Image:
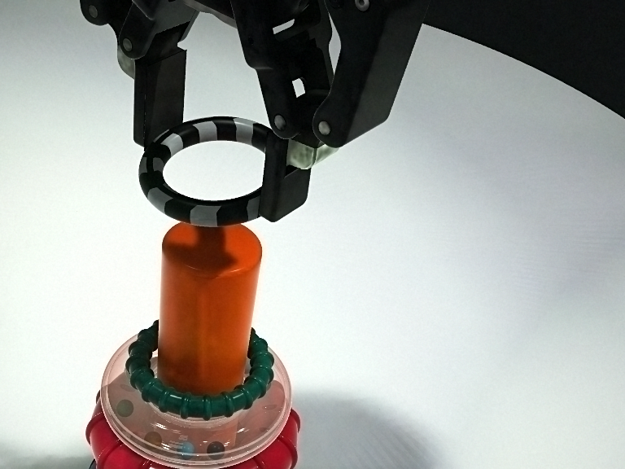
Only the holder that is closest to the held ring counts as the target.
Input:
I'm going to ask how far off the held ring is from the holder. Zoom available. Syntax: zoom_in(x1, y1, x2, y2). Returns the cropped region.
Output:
zoom_in(100, 60, 350, 310)
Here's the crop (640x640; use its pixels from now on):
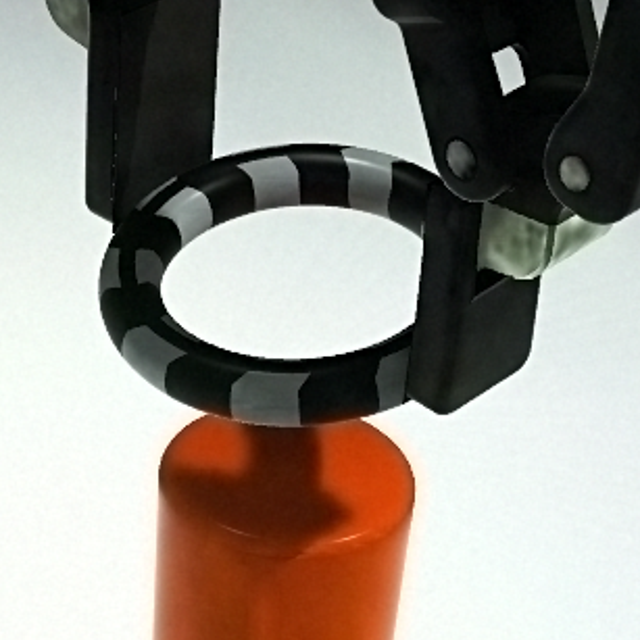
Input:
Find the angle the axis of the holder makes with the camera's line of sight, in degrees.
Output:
54
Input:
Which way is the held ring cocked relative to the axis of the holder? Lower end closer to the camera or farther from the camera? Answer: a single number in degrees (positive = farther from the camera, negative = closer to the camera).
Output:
+8
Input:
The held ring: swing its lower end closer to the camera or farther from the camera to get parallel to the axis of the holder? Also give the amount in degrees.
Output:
8° closer
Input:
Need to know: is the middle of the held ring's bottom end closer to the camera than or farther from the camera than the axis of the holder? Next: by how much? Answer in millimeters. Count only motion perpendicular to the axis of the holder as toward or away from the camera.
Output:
0.7 mm farther
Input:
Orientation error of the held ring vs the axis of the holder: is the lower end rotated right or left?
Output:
Right
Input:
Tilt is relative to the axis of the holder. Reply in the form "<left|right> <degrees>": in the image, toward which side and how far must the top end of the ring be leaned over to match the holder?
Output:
right 7
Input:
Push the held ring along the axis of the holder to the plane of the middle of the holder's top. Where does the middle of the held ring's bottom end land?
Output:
[288, 461]
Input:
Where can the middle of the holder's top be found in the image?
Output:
[288, 464]
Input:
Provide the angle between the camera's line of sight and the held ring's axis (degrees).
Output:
50
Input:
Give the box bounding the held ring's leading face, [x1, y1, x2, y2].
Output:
[111, 187, 491, 433]
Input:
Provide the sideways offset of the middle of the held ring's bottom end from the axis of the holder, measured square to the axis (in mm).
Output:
0.8
